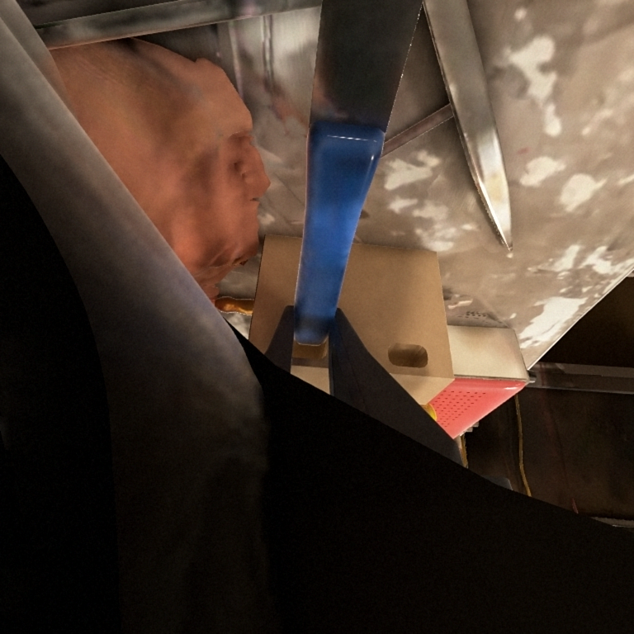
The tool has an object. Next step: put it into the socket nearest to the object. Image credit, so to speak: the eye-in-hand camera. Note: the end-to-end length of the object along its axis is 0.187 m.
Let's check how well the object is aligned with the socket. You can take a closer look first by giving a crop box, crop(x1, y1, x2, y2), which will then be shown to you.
crop(240, 240, 370, 370)
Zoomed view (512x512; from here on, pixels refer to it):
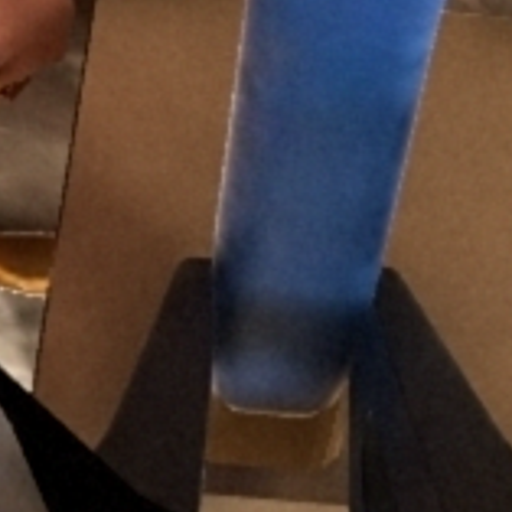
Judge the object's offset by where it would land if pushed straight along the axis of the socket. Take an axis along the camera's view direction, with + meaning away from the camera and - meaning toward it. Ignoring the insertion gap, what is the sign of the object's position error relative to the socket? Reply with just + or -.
+
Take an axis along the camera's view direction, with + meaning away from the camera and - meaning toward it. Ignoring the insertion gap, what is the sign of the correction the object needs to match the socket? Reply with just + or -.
-
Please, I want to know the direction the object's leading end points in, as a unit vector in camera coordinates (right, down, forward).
[-0.10, 0.49, 0.86]
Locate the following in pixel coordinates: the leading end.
[271, 395]
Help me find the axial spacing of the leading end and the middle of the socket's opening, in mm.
2.8 mm
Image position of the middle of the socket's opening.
[263, 420]
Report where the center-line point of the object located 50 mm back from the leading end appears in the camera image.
[322, 128]
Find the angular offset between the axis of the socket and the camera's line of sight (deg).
25°
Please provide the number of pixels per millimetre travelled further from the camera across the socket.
8.0
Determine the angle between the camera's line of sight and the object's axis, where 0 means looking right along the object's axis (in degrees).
27°
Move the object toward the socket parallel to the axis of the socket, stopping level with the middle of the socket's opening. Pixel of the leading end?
[269, 406]
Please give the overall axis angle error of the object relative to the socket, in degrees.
1°
